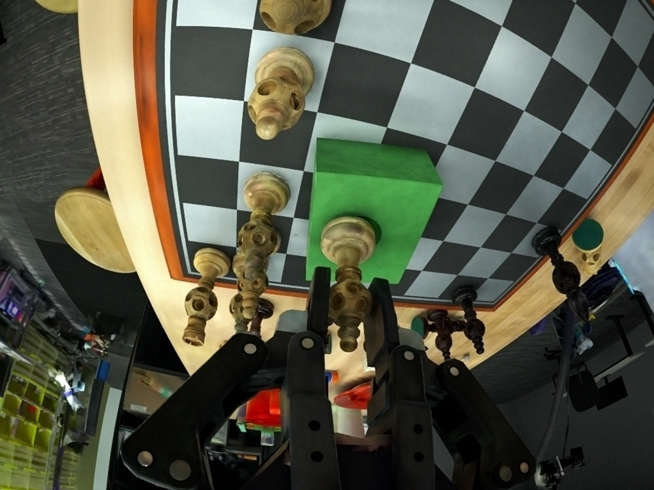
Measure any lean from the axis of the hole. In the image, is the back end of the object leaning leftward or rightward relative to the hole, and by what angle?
Leftward, 3°

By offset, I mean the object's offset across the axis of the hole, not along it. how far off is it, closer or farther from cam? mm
closer, 6.3 mm

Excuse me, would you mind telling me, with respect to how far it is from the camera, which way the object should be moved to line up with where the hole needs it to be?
Farther from the camera

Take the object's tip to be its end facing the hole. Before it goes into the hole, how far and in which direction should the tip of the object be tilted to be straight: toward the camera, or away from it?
3° toward the camera

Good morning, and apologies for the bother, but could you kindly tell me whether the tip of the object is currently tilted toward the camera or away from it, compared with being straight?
Away

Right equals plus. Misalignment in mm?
-3.2 mm

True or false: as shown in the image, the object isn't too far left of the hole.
False
